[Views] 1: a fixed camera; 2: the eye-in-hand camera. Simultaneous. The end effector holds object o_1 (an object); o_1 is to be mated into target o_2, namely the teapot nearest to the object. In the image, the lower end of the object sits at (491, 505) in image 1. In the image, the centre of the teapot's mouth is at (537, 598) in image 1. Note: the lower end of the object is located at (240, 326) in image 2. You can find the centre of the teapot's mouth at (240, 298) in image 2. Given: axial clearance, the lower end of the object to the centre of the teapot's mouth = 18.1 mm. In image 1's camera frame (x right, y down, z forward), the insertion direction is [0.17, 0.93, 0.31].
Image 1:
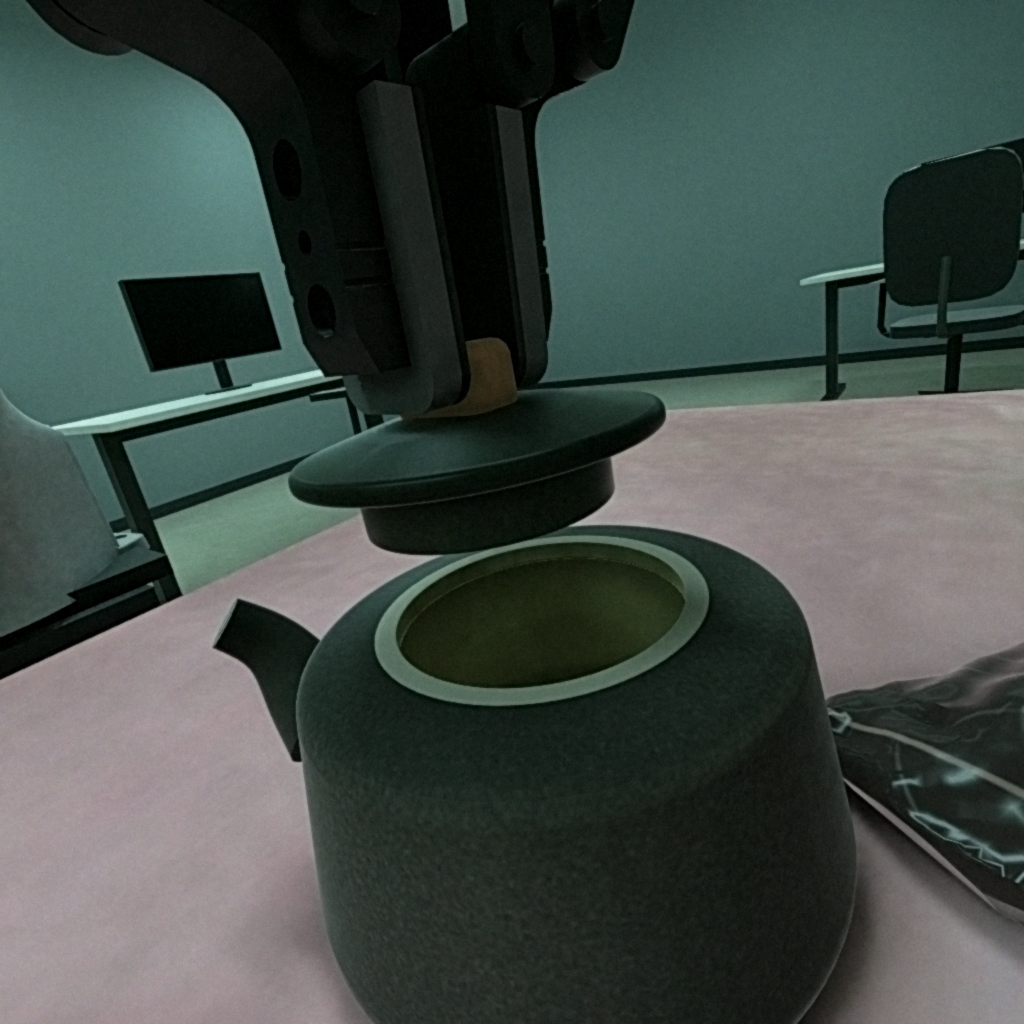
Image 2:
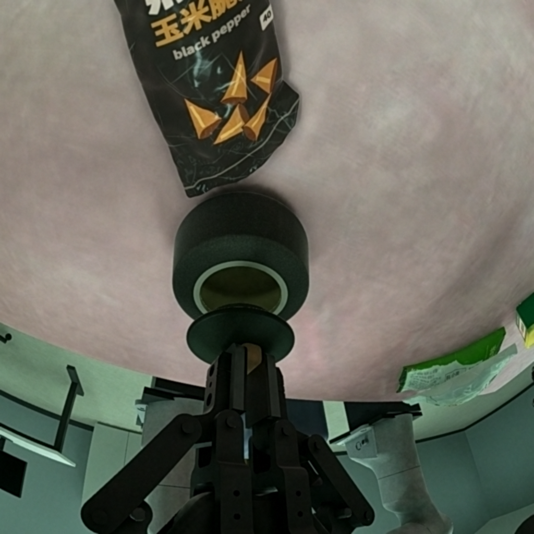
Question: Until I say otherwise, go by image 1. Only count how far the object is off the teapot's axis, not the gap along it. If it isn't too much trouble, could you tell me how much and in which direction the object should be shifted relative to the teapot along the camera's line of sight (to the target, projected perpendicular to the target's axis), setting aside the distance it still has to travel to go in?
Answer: 1.6 mm toward the camera
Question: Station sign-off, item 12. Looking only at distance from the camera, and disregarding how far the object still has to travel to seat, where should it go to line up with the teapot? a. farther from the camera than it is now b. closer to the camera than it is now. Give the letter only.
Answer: b
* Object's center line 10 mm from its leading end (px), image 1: (479, 448)
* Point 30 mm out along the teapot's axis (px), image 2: (240, 338)
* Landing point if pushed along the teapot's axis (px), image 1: (509, 599)
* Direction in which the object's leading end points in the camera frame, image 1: [0.18, 0.94, 0.30]
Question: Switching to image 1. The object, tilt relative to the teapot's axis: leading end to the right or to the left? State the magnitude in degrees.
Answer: Right, 1°
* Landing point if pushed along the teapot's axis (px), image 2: (240, 303)
